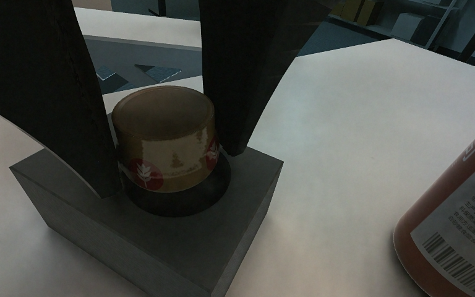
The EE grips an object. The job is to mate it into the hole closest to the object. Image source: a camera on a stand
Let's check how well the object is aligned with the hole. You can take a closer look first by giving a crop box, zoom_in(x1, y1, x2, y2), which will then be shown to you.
zoom_in(70, 67, 300, 297)
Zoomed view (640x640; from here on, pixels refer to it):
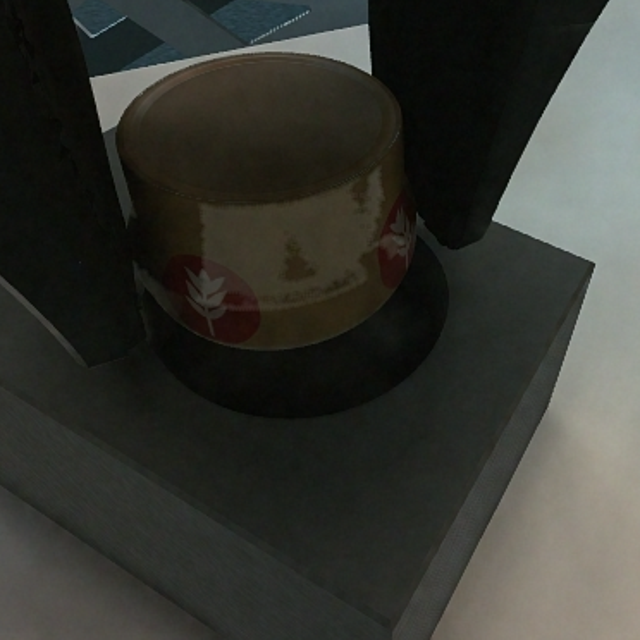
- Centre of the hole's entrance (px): (302, 289)
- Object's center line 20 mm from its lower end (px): (266, 125)
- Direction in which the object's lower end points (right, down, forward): [-0.07, 0.75, 0.66]
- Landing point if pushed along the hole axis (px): (284, 266)
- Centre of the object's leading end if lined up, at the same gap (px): (301, 271)

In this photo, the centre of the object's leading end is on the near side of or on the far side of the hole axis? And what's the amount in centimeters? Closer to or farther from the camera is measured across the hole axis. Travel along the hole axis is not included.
Far side, 0.48 cm

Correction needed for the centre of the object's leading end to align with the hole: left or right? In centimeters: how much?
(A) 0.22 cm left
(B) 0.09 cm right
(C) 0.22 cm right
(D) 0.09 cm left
C

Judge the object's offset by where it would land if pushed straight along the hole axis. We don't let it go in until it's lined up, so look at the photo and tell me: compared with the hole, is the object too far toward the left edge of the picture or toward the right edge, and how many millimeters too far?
Toward the left edge, 2.2 mm

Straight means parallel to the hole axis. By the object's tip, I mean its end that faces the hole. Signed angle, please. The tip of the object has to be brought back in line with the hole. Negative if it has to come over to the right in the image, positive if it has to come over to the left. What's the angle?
3°
